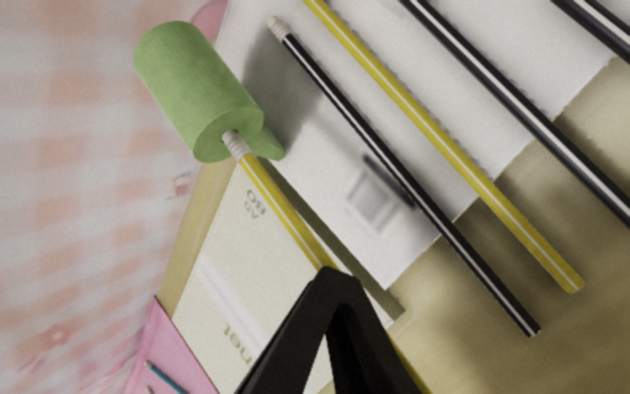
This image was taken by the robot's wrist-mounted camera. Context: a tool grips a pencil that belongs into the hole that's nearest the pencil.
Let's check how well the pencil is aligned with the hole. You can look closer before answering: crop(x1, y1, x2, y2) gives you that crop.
crop(180, 80, 310, 210)
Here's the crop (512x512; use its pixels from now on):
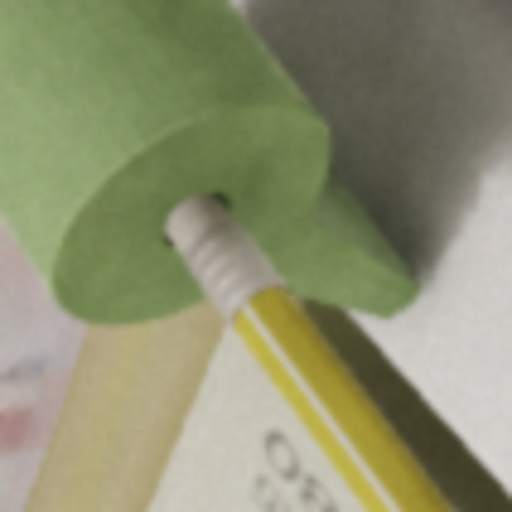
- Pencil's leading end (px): [190, 213]
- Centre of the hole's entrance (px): [197, 220]
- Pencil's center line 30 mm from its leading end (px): [337, 412]
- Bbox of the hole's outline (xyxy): [162, 193, 231, 247]
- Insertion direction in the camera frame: [-0.58, -0.77, 0.26]
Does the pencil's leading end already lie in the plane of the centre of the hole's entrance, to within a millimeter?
Yes
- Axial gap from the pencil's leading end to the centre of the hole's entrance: 0.3 mm
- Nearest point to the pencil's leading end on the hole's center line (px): [198, 222]
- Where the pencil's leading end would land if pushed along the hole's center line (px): [189, 211]
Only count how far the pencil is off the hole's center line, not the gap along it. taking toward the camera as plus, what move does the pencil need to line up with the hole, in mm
-2.6 mm
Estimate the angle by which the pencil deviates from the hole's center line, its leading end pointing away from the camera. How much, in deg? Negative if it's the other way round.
+6
